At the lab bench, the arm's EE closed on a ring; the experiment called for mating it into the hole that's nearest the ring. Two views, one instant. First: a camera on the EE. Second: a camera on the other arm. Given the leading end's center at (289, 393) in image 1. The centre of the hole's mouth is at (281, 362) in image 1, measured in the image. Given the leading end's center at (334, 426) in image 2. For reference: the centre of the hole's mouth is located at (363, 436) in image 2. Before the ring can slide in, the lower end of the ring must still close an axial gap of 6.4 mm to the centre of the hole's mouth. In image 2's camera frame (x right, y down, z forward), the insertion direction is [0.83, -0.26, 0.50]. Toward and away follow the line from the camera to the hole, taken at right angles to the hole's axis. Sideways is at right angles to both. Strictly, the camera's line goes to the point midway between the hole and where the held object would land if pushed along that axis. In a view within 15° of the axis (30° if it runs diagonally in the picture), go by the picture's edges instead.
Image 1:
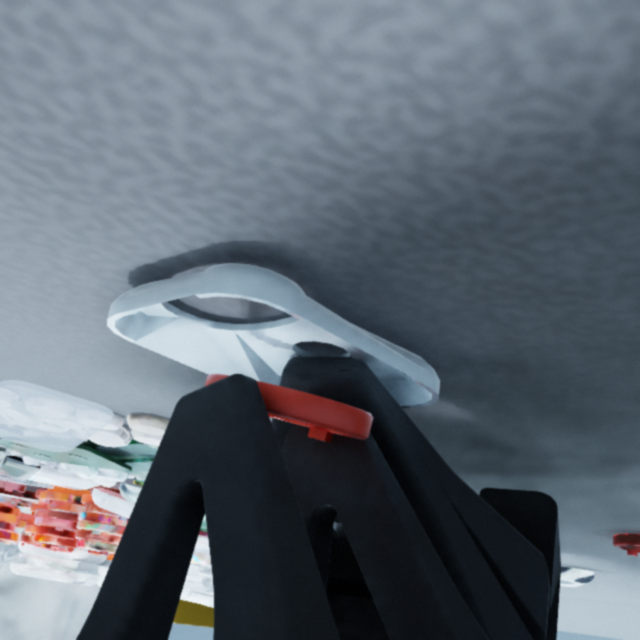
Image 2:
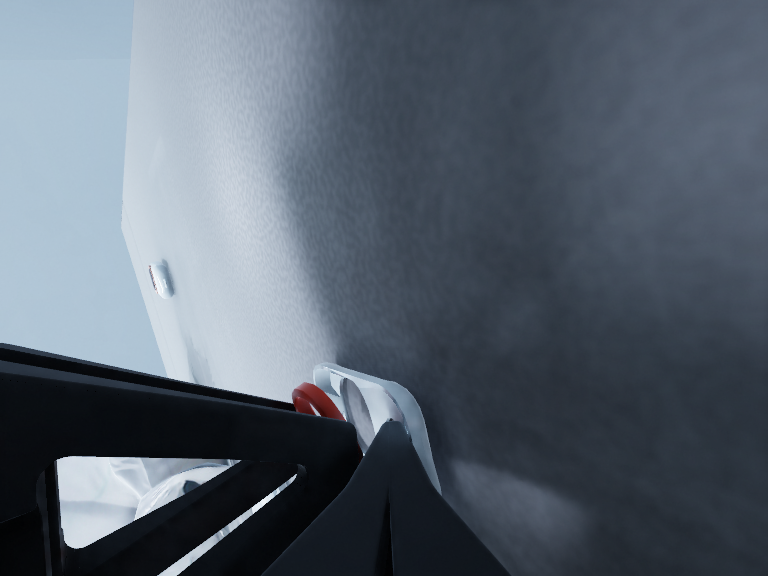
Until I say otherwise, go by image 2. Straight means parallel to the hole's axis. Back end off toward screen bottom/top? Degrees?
Toward screen bottom, 13°
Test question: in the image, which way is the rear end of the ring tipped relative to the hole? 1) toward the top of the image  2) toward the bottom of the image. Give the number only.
2
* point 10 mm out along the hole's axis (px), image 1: (271, 421)
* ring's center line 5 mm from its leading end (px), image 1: (280, 424)
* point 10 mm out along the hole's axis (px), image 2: (330, 452)
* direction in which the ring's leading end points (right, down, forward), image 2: [0.72, -0.46, 0.52]
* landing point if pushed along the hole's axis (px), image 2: (354, 416)
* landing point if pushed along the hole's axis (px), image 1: (295, 354)
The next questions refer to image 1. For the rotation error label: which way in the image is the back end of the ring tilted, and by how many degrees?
Left, 6°
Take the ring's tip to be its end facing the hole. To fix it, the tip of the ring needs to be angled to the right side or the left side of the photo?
It needs to be angled to the left side.
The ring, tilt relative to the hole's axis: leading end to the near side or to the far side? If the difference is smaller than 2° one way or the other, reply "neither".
near side
